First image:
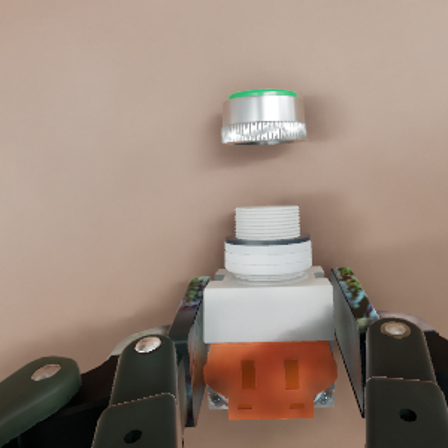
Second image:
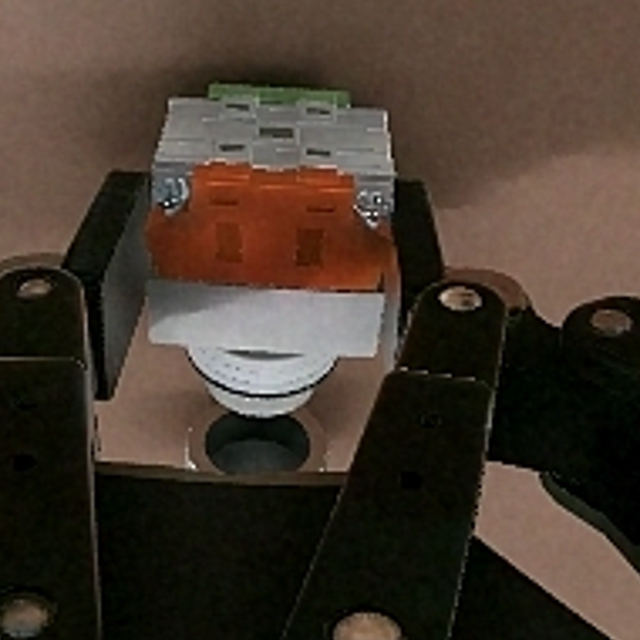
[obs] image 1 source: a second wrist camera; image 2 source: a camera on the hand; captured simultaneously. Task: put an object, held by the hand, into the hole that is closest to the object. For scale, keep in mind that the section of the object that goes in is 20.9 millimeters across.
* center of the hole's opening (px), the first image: (264, 142)
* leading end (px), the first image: (267, 206)
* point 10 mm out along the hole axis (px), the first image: (265, 172)
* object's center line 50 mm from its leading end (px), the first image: (271, 374)
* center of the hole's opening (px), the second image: (257, 443)
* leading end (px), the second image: (260, 375)
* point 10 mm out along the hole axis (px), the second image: (259, 409)
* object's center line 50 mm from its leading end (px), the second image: (274, 159)
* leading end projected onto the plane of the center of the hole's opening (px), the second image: (257, 449)
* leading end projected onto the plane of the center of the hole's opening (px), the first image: (264, 142)
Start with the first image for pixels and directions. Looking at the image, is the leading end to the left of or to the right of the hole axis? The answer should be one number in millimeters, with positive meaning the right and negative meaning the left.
0
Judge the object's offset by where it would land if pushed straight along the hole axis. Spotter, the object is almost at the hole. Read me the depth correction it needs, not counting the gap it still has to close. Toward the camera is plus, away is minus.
-2 mm
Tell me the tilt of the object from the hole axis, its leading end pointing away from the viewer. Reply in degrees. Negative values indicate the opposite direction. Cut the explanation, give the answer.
4
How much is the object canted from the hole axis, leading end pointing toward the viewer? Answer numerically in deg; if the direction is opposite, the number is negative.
-4
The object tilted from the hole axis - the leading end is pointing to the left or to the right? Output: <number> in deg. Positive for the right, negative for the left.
1
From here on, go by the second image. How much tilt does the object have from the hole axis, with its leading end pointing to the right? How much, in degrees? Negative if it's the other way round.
-1
